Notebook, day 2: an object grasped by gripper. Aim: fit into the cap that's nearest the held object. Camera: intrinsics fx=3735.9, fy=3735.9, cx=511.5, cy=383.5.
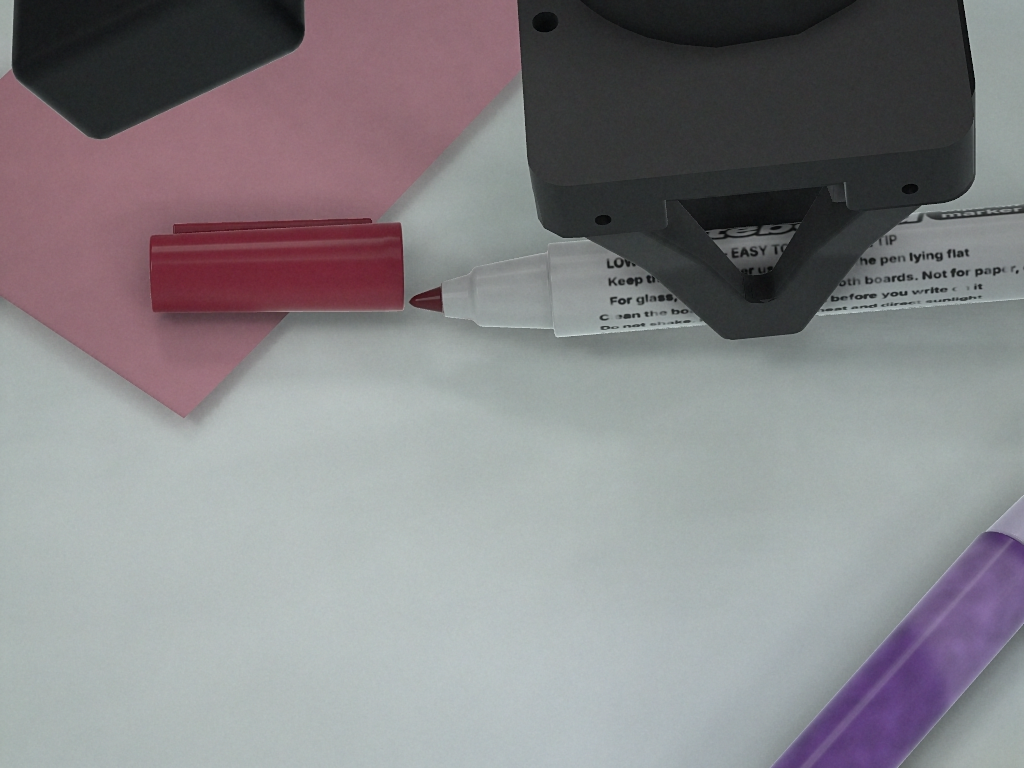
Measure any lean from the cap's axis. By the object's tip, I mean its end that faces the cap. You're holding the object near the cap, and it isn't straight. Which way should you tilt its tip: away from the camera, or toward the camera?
toward

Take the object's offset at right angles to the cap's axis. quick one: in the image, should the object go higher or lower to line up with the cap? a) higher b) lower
a

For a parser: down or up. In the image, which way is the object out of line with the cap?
down

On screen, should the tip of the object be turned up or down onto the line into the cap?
up
